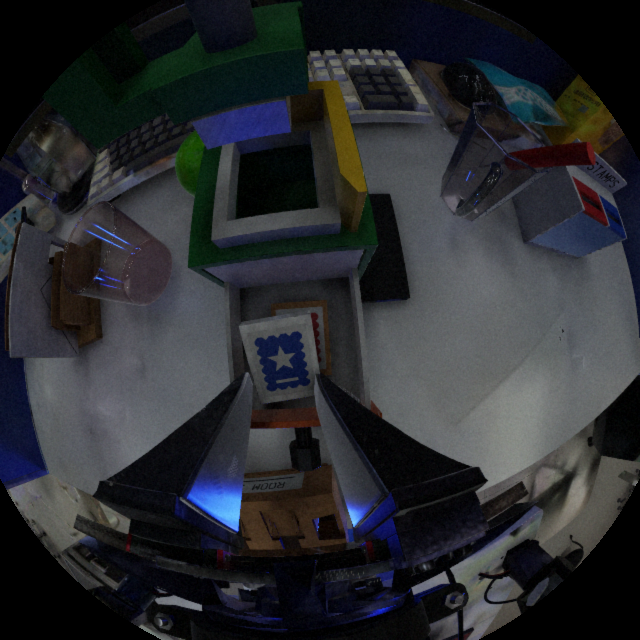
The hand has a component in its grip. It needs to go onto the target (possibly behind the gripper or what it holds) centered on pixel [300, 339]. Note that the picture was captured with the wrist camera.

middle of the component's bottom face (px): [283, 357]
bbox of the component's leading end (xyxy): [240, 310, 321, 397]
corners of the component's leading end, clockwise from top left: [240, 321], [309, 310], [321, 387], [261, 397]
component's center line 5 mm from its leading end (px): [283, 362]
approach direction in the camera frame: [0.03, 0.10, 0.99]
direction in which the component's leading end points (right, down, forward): [-0.13, -0.30, 0.95]
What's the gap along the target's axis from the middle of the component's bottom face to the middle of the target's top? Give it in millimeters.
Can't tell exactly from nearly end-on: about 14 to 28 mm. A look from the side would help.
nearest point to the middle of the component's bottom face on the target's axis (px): [297, 338]
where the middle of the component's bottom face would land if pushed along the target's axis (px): [289, 355]
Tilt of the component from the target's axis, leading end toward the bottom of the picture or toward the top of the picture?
up
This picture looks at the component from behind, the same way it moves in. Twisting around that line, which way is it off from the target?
Counterclockwise.
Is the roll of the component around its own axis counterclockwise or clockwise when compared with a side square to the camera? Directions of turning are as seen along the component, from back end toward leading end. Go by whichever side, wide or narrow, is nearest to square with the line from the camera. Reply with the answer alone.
counterclockwise
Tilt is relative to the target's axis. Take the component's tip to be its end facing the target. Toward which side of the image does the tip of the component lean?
Left
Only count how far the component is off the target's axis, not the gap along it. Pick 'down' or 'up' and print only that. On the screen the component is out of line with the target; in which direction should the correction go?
up
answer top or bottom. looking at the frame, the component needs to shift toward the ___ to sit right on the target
top
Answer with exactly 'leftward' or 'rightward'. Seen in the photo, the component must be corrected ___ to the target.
rightward
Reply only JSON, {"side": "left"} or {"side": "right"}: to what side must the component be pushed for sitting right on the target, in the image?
{"side": "right"}
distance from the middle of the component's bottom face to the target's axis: 11 mm
